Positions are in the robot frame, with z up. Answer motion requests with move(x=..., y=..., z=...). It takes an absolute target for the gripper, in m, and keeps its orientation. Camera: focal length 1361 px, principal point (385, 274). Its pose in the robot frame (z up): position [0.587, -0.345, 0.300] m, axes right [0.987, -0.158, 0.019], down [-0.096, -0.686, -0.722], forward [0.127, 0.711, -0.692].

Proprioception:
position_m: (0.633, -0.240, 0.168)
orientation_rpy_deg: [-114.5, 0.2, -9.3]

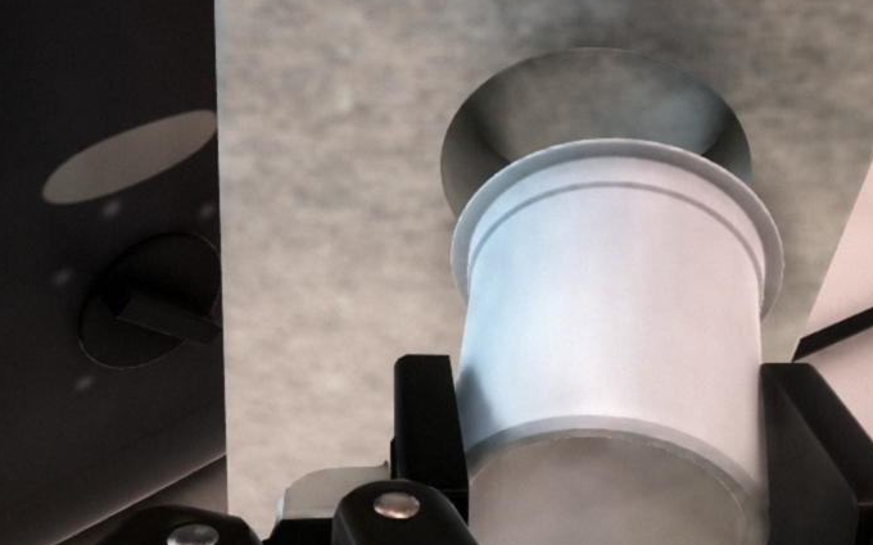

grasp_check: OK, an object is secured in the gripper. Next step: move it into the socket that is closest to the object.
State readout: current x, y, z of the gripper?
(0.633, -0.240, 0.168)
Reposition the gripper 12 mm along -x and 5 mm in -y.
move(x=0.621, y=-0.245, z=0.168)
